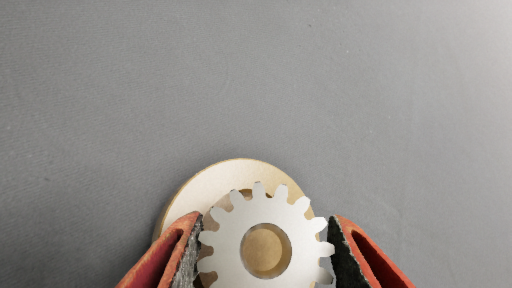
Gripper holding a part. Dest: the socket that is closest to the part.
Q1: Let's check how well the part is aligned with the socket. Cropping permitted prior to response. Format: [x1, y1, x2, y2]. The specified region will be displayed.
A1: [170, 88, 370, 288]
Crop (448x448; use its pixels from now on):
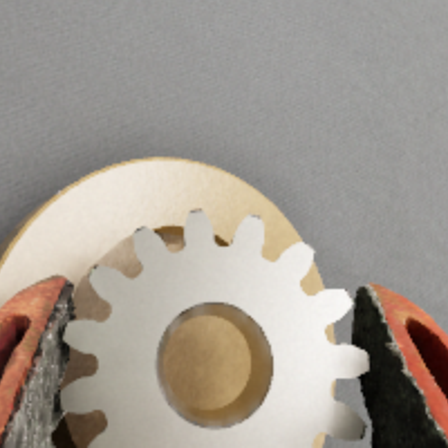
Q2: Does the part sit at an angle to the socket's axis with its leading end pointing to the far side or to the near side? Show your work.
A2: If it were straight, the part would be seen about 29° from end-on
It's seen about 2° from end-on
Its rear end leans 29 - 2 = 27° to the near side, so its leading end points to the far side
Final answer: Far side
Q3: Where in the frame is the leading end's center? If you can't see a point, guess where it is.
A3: (207, 361)
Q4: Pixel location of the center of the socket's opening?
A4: (180, 352)
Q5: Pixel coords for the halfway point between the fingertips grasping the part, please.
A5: (211, 335)
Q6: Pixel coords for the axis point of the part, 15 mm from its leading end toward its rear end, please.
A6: (211, 362)
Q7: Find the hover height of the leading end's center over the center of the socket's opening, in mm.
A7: 10.6
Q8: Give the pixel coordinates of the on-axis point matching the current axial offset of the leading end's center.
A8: (206, 356)
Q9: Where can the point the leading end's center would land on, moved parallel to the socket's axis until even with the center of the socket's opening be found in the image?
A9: (180, 356)
